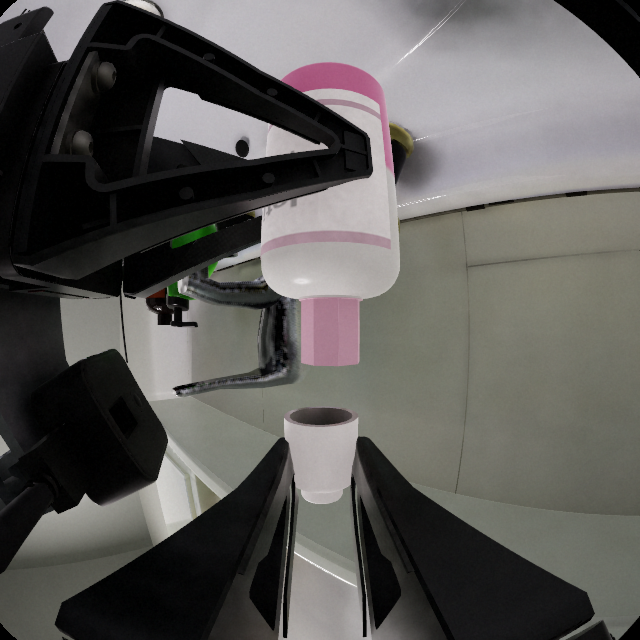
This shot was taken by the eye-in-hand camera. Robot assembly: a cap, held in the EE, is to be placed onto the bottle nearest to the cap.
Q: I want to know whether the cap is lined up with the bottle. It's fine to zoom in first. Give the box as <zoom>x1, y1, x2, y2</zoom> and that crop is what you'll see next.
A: <zoom>250, 290, 450, 490</zoom>
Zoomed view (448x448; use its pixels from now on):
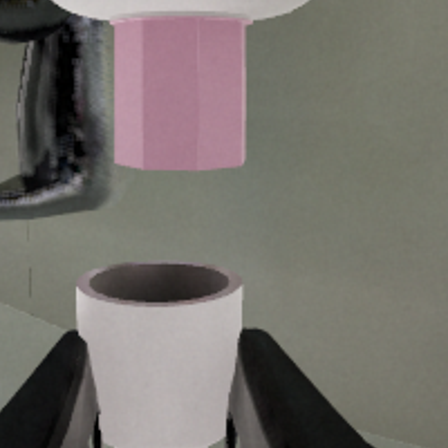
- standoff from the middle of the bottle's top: 17 mm
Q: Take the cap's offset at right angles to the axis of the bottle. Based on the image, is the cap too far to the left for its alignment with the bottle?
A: Yes
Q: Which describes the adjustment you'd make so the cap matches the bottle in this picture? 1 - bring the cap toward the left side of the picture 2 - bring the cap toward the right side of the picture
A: 2
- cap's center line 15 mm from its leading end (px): (160, 376)
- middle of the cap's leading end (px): (159, 281)
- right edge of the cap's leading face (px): (242, 279)
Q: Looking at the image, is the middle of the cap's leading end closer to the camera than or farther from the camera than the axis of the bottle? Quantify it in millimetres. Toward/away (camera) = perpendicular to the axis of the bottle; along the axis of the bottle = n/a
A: Can't tell exactly from this view: somewhere between 8 mm closer and 3 mm farther. A closer look or another angle would help.
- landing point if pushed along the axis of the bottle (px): (158, 162)
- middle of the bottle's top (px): (181, 162)
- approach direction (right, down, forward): [-0.01, -1.00, 0.02]
